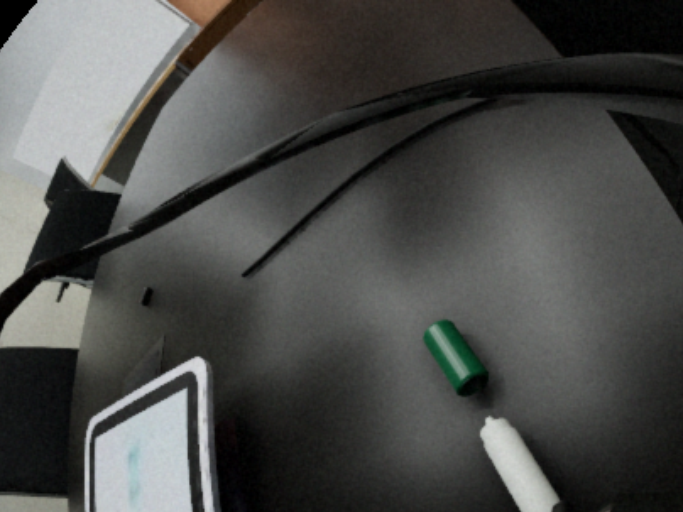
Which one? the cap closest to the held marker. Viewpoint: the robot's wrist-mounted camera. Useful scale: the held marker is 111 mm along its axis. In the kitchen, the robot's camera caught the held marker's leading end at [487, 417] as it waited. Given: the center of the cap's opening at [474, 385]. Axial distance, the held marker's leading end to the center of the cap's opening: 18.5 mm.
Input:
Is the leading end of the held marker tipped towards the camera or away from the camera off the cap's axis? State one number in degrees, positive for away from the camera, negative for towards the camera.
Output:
7
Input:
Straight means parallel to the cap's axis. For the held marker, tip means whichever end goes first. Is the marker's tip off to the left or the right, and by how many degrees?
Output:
The right, 3°
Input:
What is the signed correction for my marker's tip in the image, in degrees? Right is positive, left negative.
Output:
-3°
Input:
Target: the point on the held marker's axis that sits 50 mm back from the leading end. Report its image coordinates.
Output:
[539, 504]
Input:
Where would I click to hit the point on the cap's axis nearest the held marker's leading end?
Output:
[493, 413]
